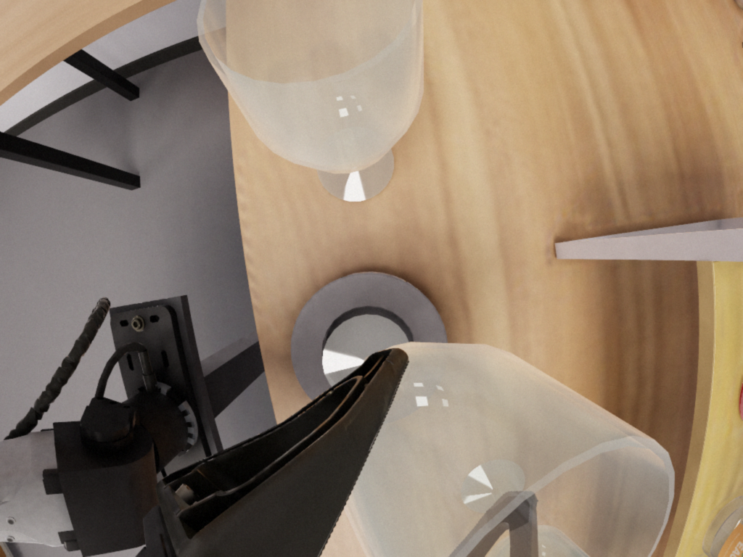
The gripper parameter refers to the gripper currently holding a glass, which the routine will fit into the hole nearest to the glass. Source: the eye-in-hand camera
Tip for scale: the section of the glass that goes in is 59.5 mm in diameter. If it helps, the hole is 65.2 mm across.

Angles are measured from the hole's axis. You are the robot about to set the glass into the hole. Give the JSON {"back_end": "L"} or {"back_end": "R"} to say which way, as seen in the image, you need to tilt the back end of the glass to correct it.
{"back_end": "L"}
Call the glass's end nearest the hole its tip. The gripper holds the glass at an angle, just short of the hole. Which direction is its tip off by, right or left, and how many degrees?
Left, 13 degrees
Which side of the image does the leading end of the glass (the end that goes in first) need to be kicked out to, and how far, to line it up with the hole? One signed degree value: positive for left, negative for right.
-13°
